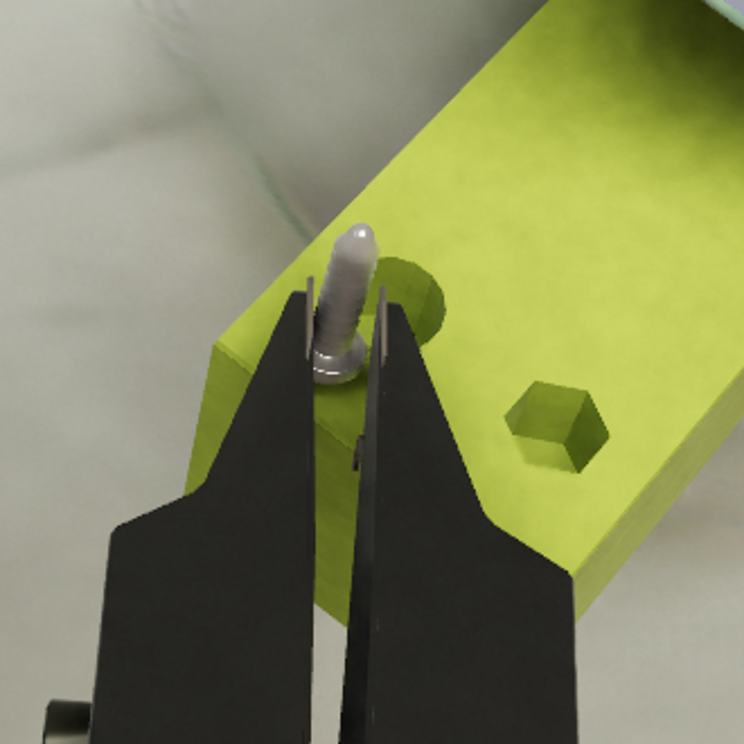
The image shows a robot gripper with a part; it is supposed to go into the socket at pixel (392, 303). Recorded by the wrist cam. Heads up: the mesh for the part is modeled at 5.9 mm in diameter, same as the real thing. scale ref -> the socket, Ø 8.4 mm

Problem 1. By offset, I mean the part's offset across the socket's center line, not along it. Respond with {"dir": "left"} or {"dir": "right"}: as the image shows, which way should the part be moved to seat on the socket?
{"dir": "right"}
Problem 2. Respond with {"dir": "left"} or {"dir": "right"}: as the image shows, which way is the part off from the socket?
{"dir": "left"}
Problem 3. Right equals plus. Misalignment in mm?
-3.8 mm
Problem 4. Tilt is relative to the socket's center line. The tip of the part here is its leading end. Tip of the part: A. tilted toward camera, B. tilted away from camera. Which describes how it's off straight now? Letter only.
A
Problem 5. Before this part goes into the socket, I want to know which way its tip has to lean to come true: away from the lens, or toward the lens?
Away from the lens
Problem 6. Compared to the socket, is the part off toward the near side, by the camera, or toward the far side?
Toward the near side, 7.8 mm.
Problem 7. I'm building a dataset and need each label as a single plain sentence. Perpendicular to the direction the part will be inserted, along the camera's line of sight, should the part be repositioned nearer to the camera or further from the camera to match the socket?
It should be repositioned further from the camera.
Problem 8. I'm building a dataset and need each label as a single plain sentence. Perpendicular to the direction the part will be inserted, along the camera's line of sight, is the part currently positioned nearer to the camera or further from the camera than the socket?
It is positioned nearer to the camera.
